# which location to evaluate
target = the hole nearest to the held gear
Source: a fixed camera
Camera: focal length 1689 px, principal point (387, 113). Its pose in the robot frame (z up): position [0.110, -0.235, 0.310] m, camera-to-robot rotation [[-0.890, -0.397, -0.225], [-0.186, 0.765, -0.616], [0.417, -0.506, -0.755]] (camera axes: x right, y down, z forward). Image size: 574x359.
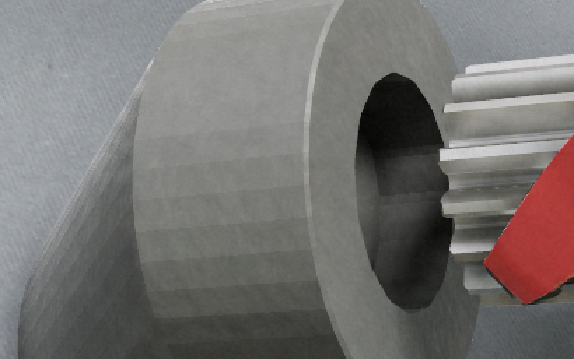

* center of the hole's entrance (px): (406, 192)
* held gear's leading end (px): (479, 185)
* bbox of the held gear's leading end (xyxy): [437, 67, 516, 305]
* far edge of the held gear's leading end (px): (515, 182)
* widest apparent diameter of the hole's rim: 241 px
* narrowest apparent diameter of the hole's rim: 95 px
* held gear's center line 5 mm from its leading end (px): (506, 183)
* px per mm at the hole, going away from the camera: 2.2
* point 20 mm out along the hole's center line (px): (511, 182)
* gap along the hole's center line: 14 mm
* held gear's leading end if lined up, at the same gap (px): (480, 185)
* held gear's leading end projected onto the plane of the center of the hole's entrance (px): (405, 192)
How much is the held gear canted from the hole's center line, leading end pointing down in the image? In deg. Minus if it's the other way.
-1
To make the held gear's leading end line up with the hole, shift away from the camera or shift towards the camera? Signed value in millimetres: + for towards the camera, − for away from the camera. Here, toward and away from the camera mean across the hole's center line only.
0
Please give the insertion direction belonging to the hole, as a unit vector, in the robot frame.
[0.68, 0.00, -0.73]
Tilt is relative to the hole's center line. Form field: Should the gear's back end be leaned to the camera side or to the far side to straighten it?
The back end should be leaned 2° to the camera side.
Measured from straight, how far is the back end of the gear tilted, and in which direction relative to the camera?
2°, away from the camera
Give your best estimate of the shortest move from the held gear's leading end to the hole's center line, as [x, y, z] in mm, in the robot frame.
[-0.2, -0.3, -0.2]
